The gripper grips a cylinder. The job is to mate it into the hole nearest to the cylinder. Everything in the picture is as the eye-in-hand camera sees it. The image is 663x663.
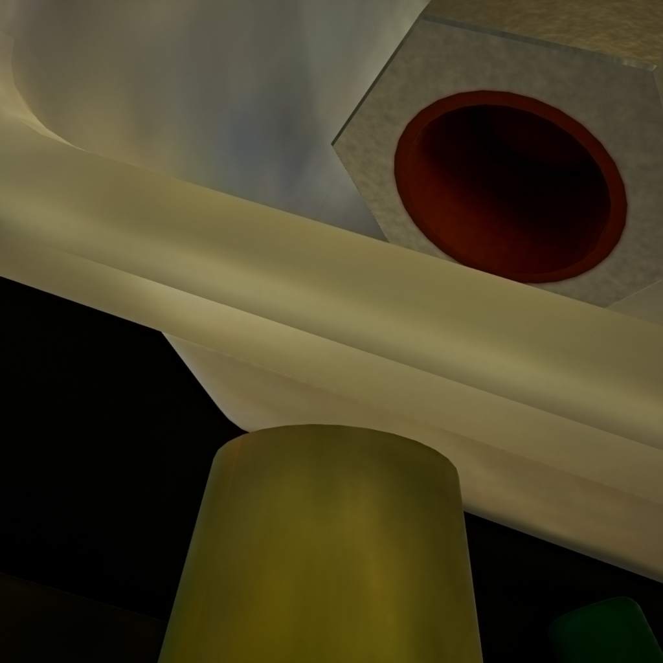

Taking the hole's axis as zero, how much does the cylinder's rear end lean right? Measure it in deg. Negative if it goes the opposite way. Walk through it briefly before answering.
Leading end at (335,476)
20 mm back along its center line: (323,640)
If it were straight, that would be at (255,618)
The difference has a component of 70.5 px right
At about 8.65 px/mm, that's 70.5 / 8.65 = 8.2 mm
Its rear end leans asin(8.2 / 20) = 24° that way, so its leading end points left
Answer: +24
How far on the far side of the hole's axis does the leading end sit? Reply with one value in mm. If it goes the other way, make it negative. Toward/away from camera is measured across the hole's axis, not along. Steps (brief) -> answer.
Leading end at (335,476), hole at (501,197)
Gap along the axis ≈ 66.1 mm
Pushed straight in, it lands at (507,170)
Its miss has a component of 26.5 px towards the camera
Scale that way ≈ 4.18 px/mm
Offset = 26.5 / 4.18 = 6.3 mm
Answer: -6.3
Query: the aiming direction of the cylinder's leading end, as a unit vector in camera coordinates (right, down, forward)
[0.07, -0.84, 0.54]
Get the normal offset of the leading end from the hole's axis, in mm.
6.5 mm
